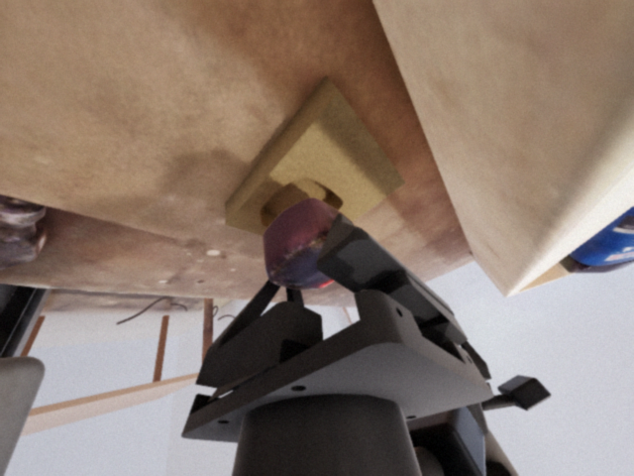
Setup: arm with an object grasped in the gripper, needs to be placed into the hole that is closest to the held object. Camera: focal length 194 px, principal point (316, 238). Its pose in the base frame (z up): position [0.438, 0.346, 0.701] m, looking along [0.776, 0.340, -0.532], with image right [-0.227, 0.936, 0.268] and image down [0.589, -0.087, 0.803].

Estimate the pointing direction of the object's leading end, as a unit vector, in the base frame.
[0.11, 0.04, -0.99]

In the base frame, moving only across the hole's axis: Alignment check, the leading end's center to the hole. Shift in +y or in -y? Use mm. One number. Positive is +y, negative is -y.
+0.6

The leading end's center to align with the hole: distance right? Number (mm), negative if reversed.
+0.4

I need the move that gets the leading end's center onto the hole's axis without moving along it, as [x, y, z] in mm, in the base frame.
[0.3, 0.6, 0.0]

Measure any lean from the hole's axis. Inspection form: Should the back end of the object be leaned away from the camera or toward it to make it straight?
The back end should be leaned 7° away from the camera.

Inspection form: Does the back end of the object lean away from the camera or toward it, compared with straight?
The back end leans 7° toward the camera.

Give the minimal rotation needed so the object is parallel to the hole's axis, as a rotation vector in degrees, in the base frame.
[-2, 7, 0]
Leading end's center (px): (308, 231)
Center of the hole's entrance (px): (303, 211)
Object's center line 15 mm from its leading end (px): (313, 245)
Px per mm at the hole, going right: 1.1
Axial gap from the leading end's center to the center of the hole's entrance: 22.6 mm
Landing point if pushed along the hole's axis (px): (302, 211)
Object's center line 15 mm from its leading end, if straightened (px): (313, 246)
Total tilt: 7°
